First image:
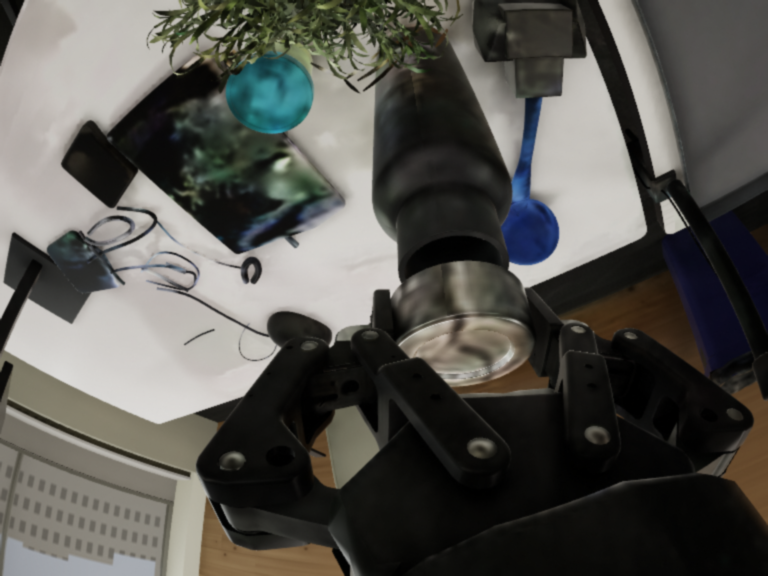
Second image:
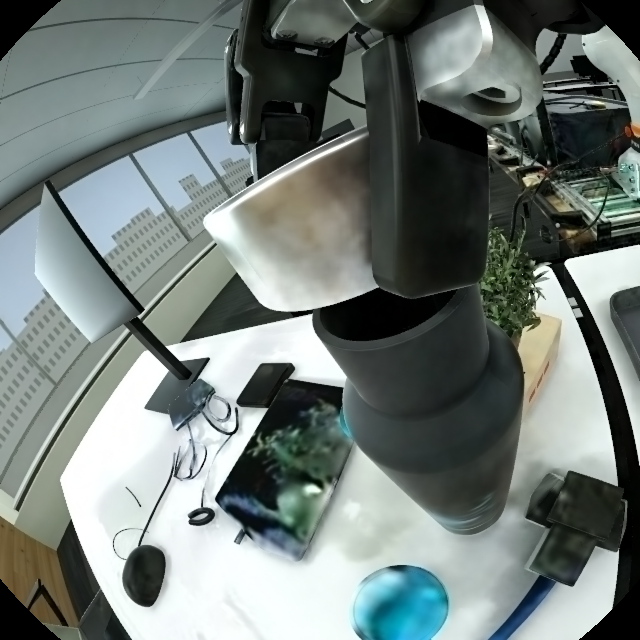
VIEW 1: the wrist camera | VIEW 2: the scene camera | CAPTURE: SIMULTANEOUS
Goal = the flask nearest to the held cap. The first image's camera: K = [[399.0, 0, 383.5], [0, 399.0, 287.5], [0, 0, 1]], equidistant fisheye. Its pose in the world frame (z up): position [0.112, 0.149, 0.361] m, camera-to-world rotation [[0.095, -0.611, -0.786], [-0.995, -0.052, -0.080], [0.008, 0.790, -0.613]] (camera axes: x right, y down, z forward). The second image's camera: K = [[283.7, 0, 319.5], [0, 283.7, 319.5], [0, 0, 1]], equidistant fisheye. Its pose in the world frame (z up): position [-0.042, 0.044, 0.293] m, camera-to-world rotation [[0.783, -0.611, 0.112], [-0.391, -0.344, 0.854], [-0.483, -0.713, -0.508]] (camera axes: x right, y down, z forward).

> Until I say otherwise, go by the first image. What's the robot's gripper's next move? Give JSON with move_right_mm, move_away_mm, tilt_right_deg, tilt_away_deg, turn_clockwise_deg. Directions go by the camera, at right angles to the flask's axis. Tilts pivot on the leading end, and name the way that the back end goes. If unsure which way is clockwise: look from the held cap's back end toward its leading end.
{"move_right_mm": 1.0, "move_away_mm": -2.2, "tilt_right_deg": 0, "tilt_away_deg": 1, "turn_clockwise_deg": 0}
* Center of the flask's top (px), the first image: (454, 271)
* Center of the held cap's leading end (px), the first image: (457, 306)
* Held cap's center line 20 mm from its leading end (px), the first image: (463, 349)
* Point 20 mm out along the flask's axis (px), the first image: (460, 309)
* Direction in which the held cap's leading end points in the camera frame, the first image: [-0.01, -0.78, 0.62]
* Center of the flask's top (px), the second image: (387, 283)
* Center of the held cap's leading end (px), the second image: (354, 236)
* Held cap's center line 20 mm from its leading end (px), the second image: (315, 164)
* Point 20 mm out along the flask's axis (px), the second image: (356, 220)
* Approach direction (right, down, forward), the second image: [0.48, 0.71, 0.51]
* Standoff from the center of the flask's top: 16.7 mm
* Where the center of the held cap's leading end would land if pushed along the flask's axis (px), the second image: (380, 288)
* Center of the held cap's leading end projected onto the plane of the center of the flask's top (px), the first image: (452, 274)
